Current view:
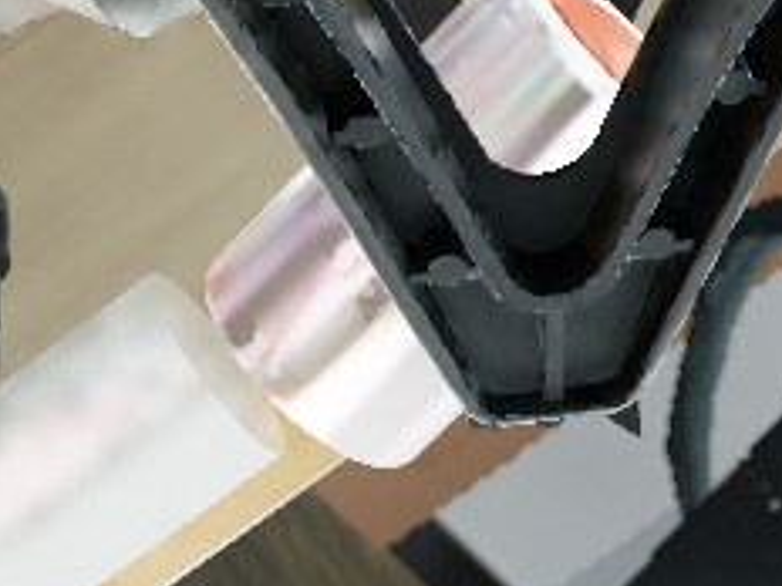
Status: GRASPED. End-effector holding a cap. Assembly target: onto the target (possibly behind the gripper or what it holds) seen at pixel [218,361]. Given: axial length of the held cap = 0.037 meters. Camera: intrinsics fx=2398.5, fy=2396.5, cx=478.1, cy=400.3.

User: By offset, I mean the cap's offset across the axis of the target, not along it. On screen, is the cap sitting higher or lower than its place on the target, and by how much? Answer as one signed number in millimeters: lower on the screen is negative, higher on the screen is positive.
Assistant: -4.5 mm

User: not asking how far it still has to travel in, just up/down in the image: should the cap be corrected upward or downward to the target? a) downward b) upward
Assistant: b

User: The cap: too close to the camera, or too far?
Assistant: Too far

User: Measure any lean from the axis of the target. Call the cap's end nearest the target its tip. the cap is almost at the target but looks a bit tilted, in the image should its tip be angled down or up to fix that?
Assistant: its tip should be angled up.

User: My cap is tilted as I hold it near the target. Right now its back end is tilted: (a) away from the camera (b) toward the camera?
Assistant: b
